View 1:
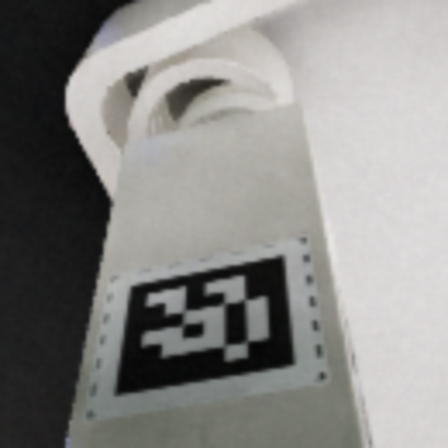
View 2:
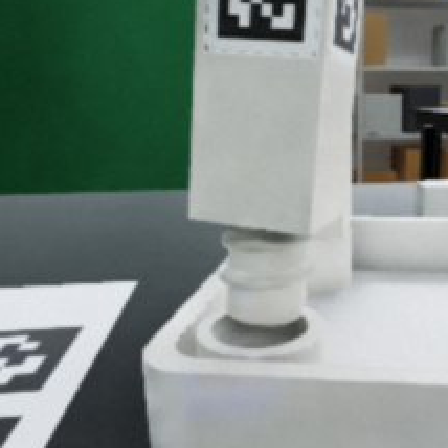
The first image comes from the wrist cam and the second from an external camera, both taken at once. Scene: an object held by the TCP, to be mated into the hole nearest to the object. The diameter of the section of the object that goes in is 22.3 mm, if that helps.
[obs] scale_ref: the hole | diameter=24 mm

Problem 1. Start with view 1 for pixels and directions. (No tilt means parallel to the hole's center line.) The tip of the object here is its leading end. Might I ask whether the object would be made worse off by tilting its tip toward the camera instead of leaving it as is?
Yes
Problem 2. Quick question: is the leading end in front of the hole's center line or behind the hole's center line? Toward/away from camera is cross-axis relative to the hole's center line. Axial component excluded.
in front
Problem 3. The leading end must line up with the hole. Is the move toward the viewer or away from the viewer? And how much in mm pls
2.9 mm away
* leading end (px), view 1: (231, 129)
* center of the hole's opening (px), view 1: (208, 135)
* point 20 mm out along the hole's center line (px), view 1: (198, 180)
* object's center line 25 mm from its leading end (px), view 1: (232, 195)
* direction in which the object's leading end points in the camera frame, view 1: [0.08, -0.56, 0.82]
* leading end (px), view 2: (264, 312)
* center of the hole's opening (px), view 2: (260, 325)
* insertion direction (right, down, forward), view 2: [0.00, 0.97, 0.24]
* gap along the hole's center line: 1.4 mm
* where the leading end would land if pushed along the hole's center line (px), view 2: (264, 317)
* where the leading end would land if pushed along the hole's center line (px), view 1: (231, 126)
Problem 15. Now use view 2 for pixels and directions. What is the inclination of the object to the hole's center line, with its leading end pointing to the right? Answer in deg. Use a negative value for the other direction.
-5
